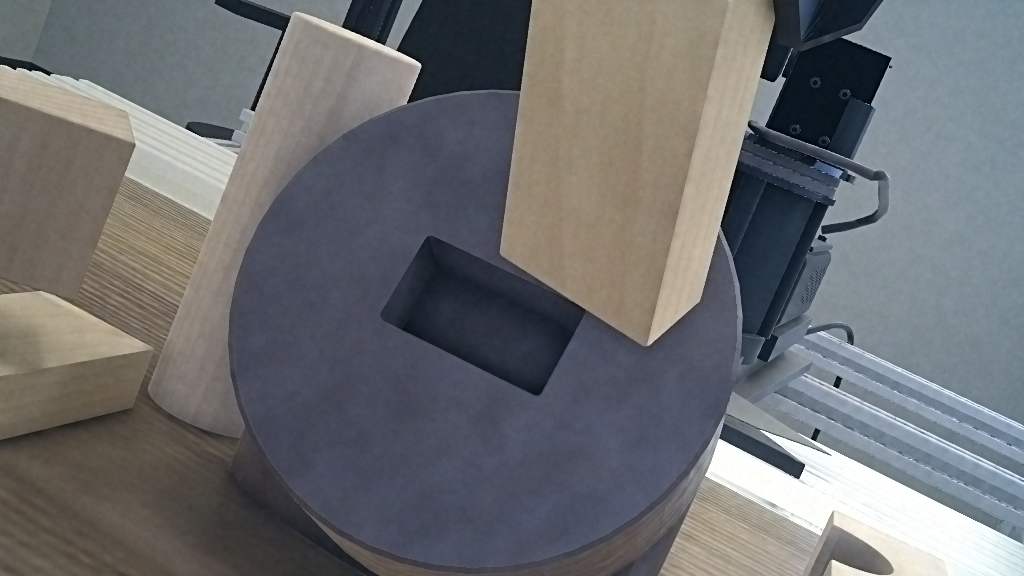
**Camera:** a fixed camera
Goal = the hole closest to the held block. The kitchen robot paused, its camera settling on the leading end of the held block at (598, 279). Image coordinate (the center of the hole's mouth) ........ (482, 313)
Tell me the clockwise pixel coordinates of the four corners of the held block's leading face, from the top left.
(497, 256), (555, 214), (701, 301), (646, 350)

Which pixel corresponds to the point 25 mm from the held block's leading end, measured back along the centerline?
(624, 153)

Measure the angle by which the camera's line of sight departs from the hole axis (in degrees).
21.4

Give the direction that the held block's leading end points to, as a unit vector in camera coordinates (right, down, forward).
[-0.11, 0.73, 0.67]

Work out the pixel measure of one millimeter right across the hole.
5.7

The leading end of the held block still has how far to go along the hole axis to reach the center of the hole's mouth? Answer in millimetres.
23.6 mm

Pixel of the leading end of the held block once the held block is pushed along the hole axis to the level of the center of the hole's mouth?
(599, 330)

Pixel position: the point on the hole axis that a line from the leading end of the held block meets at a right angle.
(469, 261)

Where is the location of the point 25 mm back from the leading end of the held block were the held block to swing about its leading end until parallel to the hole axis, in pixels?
(597, 212)

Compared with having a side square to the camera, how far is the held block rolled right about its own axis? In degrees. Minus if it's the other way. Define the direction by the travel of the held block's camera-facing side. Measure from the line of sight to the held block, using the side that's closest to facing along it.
-28.8

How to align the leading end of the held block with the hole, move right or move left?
left

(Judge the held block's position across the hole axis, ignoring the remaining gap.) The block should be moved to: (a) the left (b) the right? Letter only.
a

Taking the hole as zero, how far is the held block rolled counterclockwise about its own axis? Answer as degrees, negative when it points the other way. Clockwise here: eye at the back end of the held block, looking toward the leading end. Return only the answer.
-11.5

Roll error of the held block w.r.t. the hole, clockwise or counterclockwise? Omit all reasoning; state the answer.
clockwise

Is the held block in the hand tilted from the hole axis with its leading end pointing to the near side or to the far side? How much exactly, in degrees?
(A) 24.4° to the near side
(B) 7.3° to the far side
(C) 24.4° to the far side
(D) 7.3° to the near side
A

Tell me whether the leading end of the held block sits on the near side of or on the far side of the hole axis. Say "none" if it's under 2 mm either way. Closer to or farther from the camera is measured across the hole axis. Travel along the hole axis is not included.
near side

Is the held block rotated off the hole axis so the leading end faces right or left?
left
